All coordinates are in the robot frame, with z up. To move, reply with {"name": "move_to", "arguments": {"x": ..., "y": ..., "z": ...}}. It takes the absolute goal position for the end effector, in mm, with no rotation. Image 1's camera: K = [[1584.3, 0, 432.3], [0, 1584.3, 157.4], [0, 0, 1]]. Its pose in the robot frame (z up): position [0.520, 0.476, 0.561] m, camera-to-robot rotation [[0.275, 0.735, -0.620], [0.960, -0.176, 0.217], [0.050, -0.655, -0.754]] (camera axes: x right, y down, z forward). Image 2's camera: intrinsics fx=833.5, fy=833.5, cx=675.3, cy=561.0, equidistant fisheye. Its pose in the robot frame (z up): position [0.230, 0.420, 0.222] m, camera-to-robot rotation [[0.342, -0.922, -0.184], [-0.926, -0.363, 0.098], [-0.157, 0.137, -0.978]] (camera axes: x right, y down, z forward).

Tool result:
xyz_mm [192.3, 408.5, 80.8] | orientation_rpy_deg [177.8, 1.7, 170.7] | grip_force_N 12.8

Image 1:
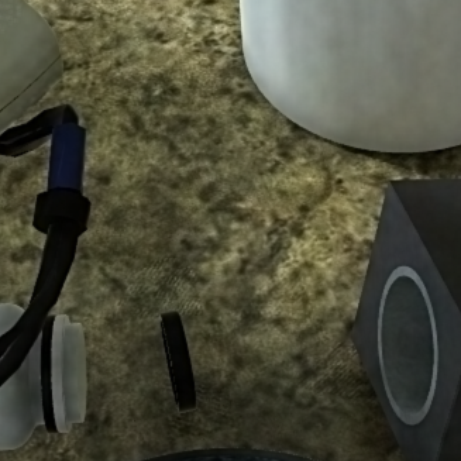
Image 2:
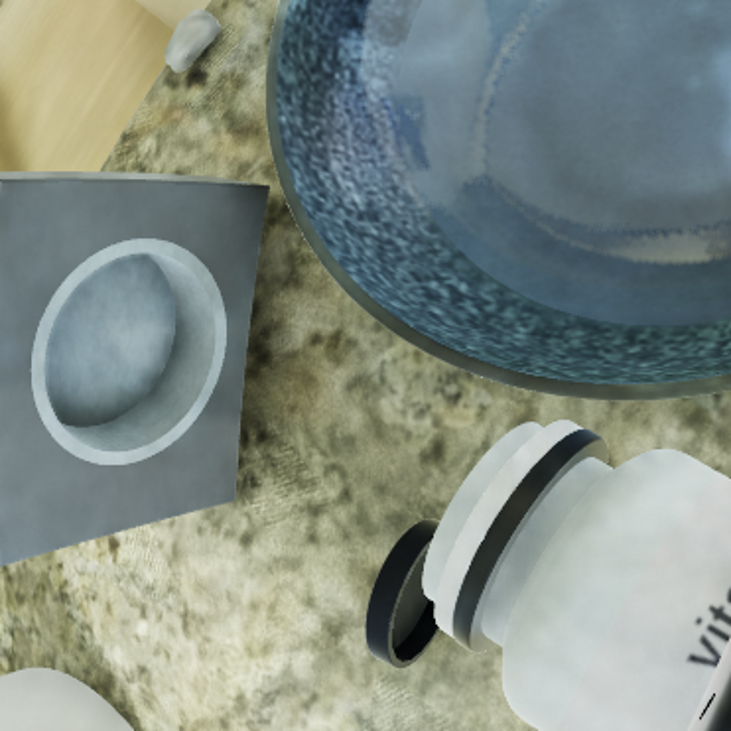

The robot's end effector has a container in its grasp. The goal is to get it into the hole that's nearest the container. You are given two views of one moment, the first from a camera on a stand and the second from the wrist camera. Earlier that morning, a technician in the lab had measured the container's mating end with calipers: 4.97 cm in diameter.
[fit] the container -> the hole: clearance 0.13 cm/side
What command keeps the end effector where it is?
{"name": "move_to", "arguments": {"x": 192.3, "y": 408.5, "z": 80.8}}
